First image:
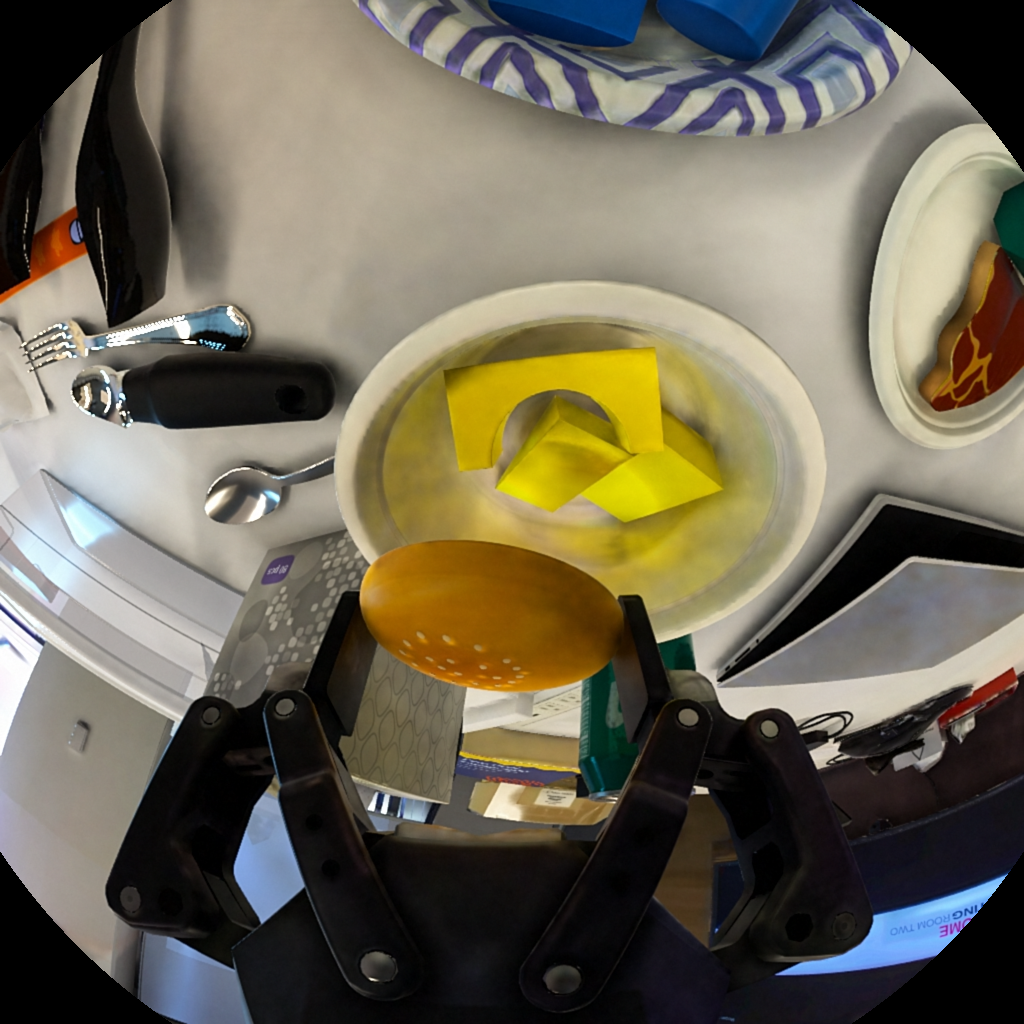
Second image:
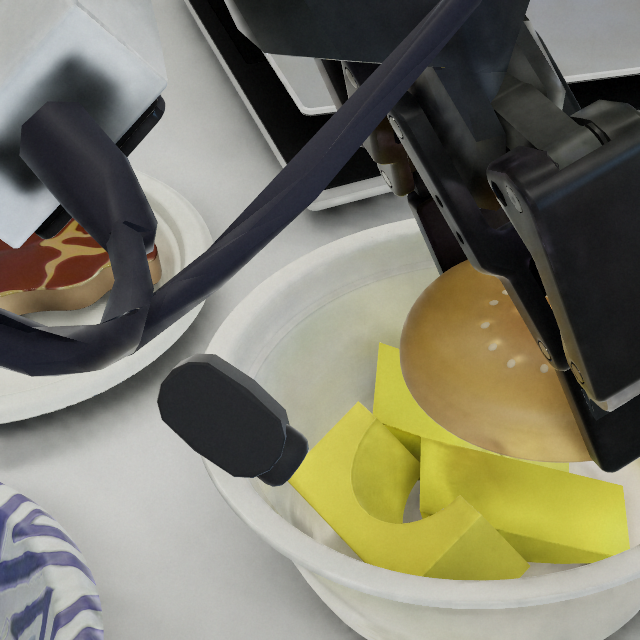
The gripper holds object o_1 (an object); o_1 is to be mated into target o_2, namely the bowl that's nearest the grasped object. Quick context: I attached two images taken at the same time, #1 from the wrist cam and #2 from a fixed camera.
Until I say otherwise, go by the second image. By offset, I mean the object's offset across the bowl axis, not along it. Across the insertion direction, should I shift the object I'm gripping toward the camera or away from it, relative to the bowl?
I should shift it away from the camera.
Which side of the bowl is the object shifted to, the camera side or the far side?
The camera side, 18.6 mm.
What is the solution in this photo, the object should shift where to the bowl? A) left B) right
A
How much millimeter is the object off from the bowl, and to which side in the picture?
18.5 mm to the right
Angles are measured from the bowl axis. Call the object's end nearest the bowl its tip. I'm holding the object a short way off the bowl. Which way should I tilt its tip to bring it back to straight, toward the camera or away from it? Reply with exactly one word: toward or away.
away
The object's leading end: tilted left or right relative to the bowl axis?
left
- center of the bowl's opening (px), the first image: [582, 540]
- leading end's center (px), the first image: [491, 612]
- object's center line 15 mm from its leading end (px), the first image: [485, 661]
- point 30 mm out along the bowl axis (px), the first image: [582, 628]
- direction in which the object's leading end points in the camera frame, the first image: [0.10, -0.78, 0.62]
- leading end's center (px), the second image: [548, 364]
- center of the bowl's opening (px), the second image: [476, 382]
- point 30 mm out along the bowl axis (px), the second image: [475, 295]
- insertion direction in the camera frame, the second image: [0.07, 0.77, 0.63]
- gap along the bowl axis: 22.9 mm
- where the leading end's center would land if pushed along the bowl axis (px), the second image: [547, 430]
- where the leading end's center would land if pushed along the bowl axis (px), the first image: [500, 550]
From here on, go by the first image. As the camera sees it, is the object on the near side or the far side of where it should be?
the far side
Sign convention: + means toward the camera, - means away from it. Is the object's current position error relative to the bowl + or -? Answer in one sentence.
The error is -.
